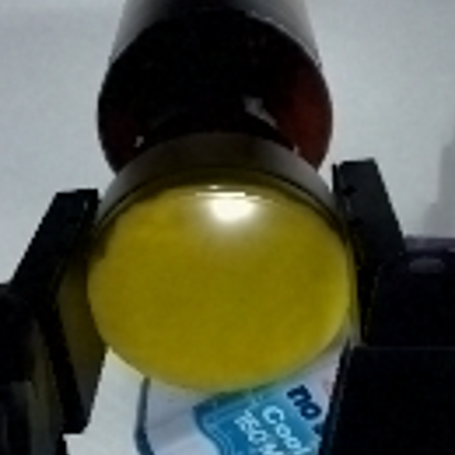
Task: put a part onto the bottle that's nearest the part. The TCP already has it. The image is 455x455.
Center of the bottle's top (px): (215, 185)
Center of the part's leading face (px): (219, 240)
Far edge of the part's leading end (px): (219, 334)
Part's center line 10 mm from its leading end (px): (219, 278)
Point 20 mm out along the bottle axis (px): (215, 246)
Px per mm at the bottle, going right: 5.3
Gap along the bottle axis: 24.7 mm
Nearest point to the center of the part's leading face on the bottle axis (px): (215, 262)
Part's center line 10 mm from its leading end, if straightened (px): (219, 277)
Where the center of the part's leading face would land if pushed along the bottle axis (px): (218, 165)

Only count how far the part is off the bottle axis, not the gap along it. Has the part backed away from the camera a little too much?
No

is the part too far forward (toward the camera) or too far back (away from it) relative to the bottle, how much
too far forward, 4.3 mm
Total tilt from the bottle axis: 1 deg
